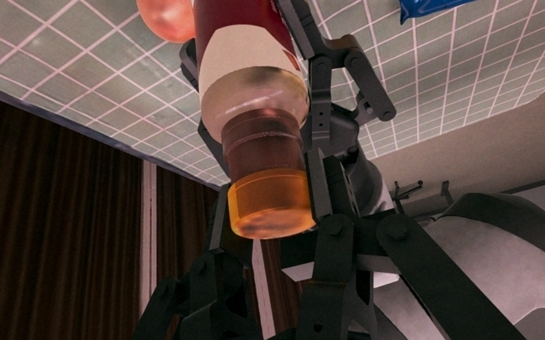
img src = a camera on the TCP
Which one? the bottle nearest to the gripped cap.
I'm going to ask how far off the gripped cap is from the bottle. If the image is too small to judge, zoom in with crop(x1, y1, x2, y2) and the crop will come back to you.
crop(200, 120, 350, 270)
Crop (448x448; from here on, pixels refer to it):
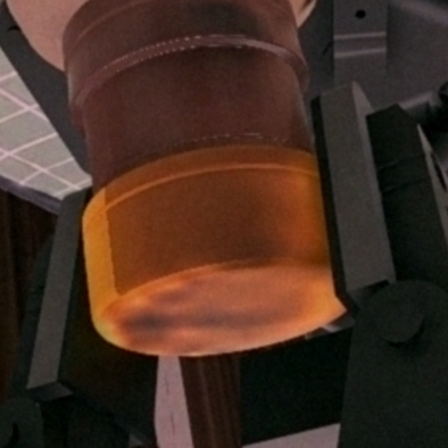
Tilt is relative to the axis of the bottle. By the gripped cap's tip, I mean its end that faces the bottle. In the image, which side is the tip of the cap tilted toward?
Right
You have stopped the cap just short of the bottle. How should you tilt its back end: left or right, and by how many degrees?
Right, 2°
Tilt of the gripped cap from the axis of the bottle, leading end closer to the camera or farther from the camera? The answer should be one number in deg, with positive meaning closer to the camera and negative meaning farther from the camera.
-4
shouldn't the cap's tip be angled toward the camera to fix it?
yes
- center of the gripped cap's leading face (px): x=214, y=211
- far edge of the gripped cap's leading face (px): x=223, y=259
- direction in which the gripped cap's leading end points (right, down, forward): [-0.14, -0.86, 0.49]
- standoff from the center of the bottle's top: 3.8 mm
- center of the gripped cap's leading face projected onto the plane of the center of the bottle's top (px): x=210, y=188
